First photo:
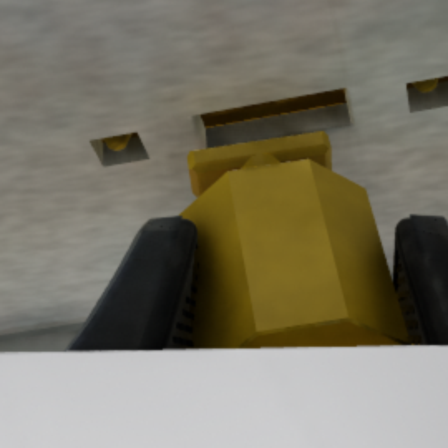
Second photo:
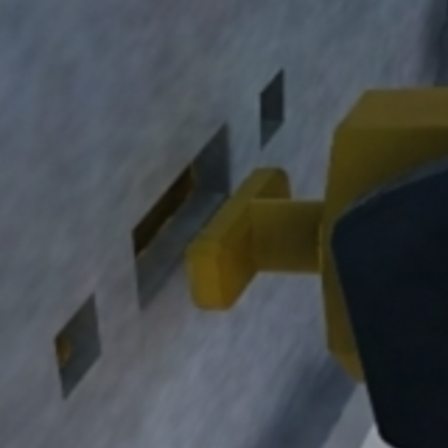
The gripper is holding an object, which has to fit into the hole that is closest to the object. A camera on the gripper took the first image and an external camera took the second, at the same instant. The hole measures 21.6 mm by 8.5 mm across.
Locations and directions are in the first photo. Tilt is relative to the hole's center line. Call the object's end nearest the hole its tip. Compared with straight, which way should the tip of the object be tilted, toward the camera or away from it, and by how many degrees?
Toward the camera, 9°
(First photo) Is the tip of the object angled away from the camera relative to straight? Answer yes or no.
yes
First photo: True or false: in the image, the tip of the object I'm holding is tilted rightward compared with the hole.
False
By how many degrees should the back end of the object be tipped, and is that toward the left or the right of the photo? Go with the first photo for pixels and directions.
4°, toward the left.
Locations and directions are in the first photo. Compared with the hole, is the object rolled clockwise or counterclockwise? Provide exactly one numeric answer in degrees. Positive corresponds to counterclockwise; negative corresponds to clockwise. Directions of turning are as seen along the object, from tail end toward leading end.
-8
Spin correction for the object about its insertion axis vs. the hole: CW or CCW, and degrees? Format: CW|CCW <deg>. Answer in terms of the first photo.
CCW 8
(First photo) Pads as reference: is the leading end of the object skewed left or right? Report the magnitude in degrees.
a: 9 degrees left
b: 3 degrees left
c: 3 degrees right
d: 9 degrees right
a
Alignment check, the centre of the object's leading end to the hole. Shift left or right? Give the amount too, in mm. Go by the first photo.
2.8 mm right
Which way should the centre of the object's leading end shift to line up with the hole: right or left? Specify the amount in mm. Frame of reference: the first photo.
2.8 mm right
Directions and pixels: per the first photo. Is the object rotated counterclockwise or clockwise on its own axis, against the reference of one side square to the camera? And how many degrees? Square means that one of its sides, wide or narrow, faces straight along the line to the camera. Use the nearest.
5 degrees clockwise
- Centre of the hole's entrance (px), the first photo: (273, 122)
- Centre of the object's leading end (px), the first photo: (257, 153)
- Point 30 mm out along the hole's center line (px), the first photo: (295, 309)
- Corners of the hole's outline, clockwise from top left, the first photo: (193, 118), (343, 91), (351, 126), (207, 151)
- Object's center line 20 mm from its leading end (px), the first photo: (280, 263)
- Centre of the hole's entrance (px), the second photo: (187, 213)
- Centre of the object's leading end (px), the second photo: (220, 235)
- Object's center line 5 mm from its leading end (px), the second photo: (269, 236)
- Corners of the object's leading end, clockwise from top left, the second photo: (249, 164), (256, 226), (189, 314), (179, 245)
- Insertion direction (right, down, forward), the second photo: [-0.87, -0.22, 0.43]
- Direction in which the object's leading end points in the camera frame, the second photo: [-0.89, -0.06, 0.45]
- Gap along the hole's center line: 4.9 mm
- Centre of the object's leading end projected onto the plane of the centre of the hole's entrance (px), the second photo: (175, 226)
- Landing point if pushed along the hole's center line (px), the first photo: (254, 125)
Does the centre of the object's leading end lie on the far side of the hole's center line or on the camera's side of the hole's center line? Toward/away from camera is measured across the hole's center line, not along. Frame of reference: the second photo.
Camera's side
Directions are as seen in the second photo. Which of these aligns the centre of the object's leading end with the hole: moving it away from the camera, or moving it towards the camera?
Away
